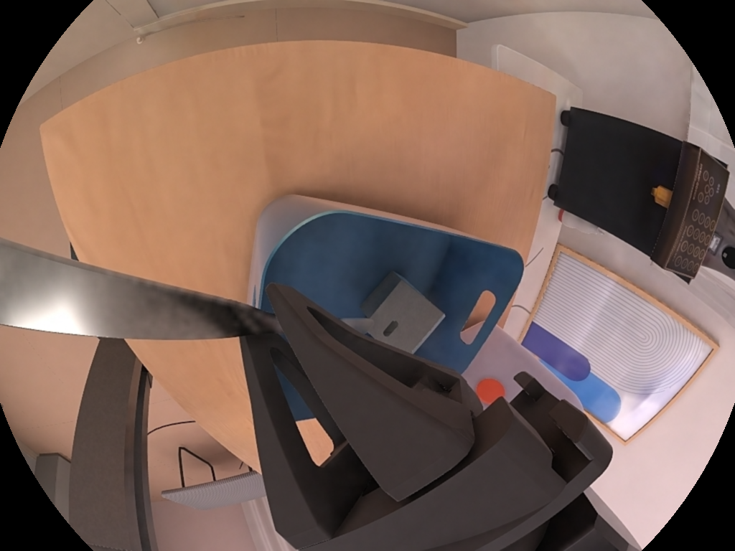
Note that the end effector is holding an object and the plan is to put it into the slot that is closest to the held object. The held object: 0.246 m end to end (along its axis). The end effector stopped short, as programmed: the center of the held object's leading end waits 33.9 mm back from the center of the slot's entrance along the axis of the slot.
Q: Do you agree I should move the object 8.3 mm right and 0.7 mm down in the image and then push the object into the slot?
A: Yes. It's already straight, so go ahead.
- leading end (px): (369, 327)
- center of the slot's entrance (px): (390, 328)
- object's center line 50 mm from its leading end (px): (341, 326)
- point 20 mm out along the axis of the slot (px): (384, 328)
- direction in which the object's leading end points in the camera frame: [0.32, 0.19, 0.93]
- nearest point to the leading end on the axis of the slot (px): (380, 328)
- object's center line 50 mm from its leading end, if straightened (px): (343, 325)
